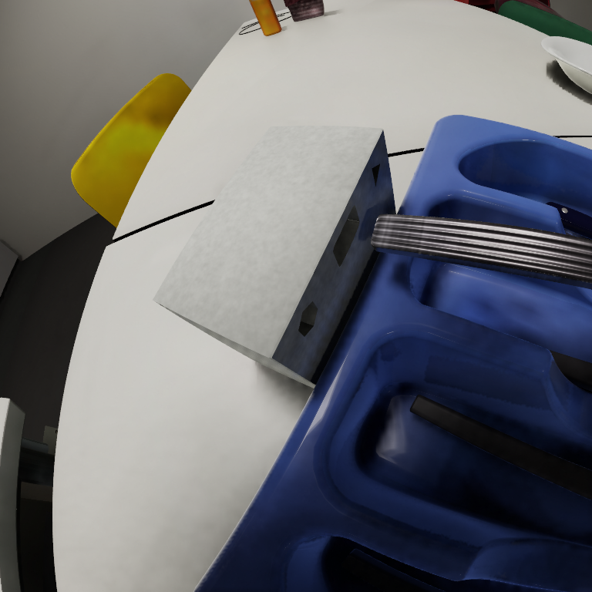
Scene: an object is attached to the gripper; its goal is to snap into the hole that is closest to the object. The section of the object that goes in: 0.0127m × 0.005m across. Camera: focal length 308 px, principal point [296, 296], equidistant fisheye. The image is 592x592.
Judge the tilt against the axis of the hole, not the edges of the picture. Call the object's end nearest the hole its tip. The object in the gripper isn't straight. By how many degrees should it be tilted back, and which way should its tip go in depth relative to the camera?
9°, tip toward the camera
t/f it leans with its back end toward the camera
true
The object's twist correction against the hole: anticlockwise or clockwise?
The twist correction is clockwise.
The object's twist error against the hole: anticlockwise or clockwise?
The twist error is anticlockwise.
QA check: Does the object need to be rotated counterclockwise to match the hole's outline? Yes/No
No
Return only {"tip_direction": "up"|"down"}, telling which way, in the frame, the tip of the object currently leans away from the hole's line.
{"tip_direction": "down"}
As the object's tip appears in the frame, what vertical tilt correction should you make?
Tip tilted up
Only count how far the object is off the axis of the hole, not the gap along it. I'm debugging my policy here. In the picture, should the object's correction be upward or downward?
Downward
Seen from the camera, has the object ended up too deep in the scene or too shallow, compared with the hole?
Too deep
